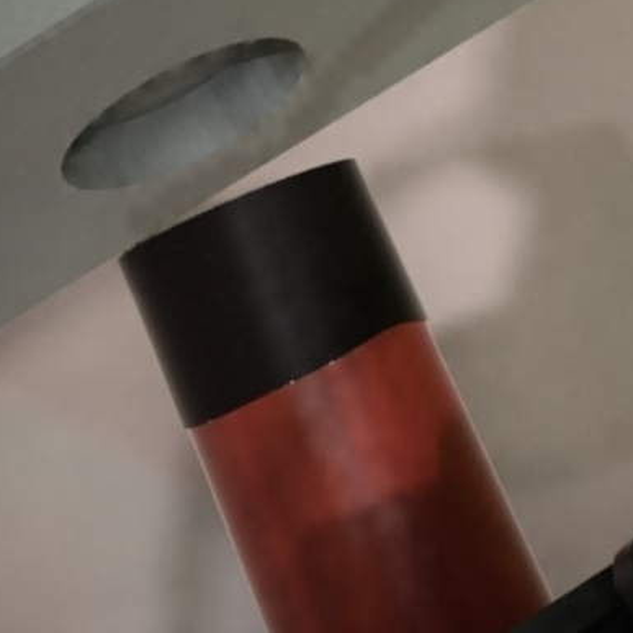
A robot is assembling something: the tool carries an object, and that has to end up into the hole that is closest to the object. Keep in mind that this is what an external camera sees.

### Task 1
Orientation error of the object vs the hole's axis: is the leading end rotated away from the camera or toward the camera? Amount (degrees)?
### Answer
toward, 11 deg
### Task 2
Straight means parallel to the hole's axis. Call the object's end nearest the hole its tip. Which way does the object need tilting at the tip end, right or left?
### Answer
Left
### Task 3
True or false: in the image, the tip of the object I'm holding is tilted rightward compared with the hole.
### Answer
True
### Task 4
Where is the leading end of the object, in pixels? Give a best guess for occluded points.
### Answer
(238, 208)
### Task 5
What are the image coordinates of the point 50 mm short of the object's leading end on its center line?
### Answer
(384, 555)
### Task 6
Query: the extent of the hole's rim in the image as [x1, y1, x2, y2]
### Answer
[61, 38, 305, 190]
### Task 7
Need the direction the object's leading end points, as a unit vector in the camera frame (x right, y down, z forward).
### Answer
[-0.40, -0.91, 0.10]
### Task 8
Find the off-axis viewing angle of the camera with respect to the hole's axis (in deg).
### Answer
70 deg
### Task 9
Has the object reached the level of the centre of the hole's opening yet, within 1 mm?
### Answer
no
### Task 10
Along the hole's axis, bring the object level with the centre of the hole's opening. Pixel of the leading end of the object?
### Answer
(188, 117)
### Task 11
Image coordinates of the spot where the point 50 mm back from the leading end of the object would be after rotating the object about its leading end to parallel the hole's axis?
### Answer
(420, 543)
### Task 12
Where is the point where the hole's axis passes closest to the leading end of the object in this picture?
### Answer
(236, 208)
